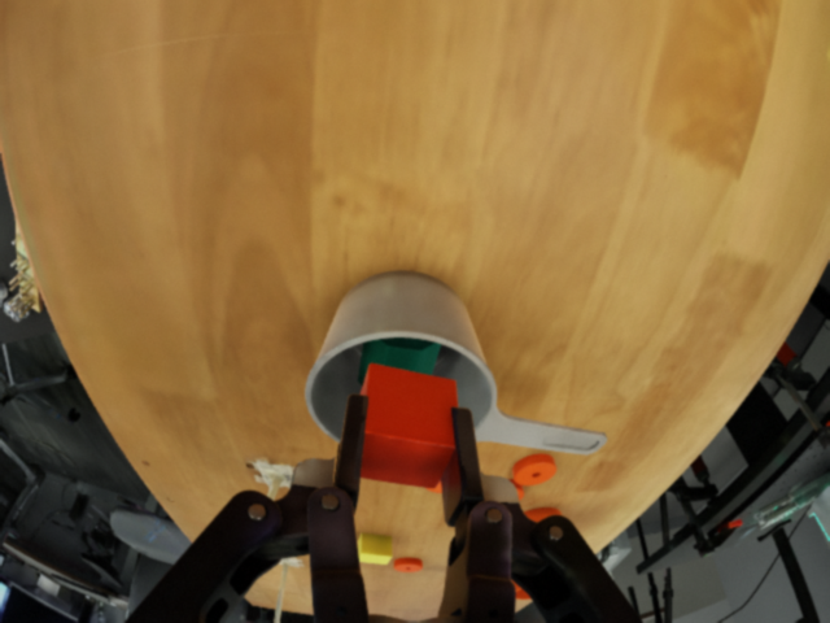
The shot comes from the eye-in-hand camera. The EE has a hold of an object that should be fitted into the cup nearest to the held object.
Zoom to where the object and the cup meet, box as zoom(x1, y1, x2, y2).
zoom(260, 60, 660, 460)
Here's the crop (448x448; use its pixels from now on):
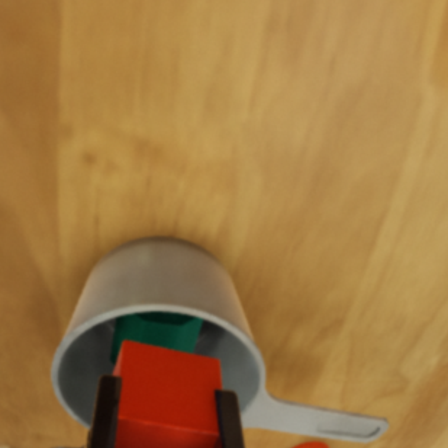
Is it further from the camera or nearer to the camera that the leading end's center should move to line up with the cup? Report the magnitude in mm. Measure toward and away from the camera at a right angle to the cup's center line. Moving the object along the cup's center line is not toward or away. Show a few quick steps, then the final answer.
Leading end at (161, 375), cup at (158, 389)
Gap along the axis ≈ 10.9 mm
Pushed straight in, it lands at (161, 354)
Its miss has a component of 35.5 px nearer to the camera
Scale that way ≈ 1.75 px/mm
Offset = 35.5 / 1.75 = 20.3 mm
So: Further, 20.3 mm
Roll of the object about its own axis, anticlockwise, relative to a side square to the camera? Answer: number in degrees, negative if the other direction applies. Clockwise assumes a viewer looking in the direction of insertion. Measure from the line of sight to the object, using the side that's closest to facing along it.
-14
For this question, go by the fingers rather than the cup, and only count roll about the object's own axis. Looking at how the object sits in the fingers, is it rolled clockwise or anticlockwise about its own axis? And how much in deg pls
Clockwise, 5 deg
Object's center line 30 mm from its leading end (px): (160, 446)
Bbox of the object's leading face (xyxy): [107, 337, 220, 408]
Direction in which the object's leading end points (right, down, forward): [-0.01, -0.57, 0.82]
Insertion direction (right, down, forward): [-0.01, -0.58, 0.81]
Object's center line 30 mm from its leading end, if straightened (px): (161, 447)
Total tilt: 1 deg
